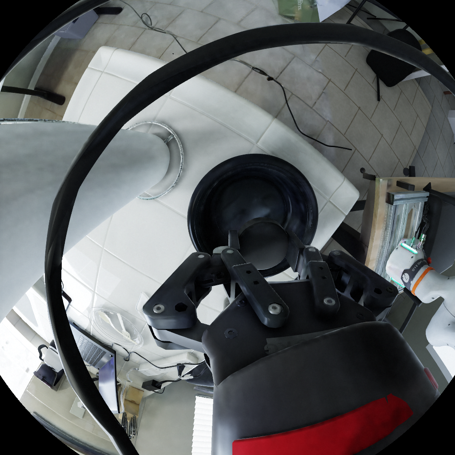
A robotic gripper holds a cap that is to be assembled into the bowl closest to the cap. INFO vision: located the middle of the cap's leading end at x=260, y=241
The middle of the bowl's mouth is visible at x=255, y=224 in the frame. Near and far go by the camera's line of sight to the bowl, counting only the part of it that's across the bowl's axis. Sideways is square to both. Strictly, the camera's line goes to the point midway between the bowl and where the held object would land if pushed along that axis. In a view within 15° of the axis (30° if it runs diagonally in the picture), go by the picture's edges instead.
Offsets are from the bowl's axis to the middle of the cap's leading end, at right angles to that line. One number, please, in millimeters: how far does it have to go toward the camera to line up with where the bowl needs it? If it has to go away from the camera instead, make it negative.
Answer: -15 mm

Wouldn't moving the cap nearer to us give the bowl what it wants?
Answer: No

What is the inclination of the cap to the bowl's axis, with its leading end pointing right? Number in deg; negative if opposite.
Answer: 0

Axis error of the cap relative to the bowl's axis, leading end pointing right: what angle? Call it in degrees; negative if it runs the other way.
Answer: 0
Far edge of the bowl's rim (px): x=272, y=269
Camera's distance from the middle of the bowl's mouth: 24.4 cm
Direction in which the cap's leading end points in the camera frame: [0.00, -0.37, 0.93]
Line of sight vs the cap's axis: 28°
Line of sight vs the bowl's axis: 22°

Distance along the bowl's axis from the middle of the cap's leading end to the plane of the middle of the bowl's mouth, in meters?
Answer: Hard to tell from this far: about 0.058 to 0.083 m. A closer look would settle it.
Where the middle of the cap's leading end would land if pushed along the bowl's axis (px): x=251, y=214
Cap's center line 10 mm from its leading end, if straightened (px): x=262, y=246
